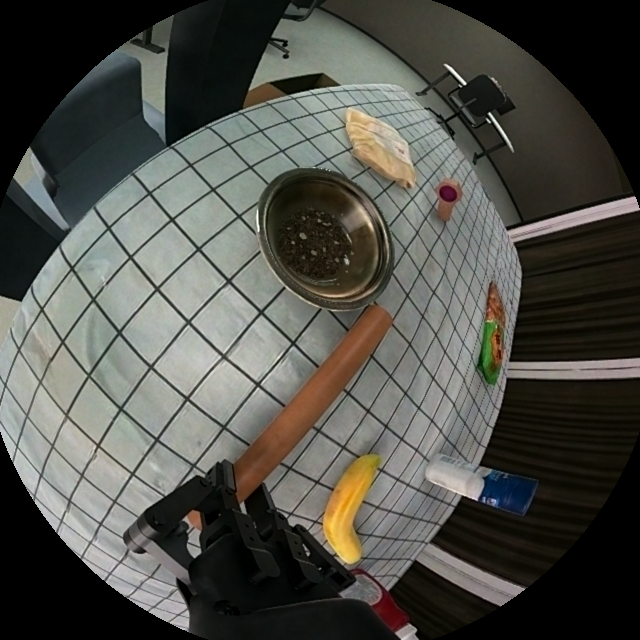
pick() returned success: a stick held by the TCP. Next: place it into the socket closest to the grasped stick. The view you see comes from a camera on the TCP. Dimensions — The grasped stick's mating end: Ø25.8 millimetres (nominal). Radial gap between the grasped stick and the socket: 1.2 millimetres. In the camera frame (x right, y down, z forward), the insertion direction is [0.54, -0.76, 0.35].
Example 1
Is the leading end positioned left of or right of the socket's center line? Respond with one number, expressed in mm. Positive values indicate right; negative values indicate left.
-7.4
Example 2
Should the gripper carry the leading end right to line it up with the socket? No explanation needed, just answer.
yes
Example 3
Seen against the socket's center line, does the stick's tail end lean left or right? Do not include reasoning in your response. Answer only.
left
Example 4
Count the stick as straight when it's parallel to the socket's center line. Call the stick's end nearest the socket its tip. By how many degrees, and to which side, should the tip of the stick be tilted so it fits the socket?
6° to the left
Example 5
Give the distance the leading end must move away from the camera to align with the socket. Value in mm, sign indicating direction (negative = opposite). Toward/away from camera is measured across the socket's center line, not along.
-1.0
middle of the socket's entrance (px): (448, 193)
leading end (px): (380, 315)
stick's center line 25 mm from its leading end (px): (364, 336)
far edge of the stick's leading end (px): (377, 321)
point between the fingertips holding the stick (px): (238, 483)
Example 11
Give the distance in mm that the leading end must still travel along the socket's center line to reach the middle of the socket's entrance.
Unclear from this far: probably 222 to 263 mm. A closer look would settle it.
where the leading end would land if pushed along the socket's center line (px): (443, 192)
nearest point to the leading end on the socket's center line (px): (388, 318)
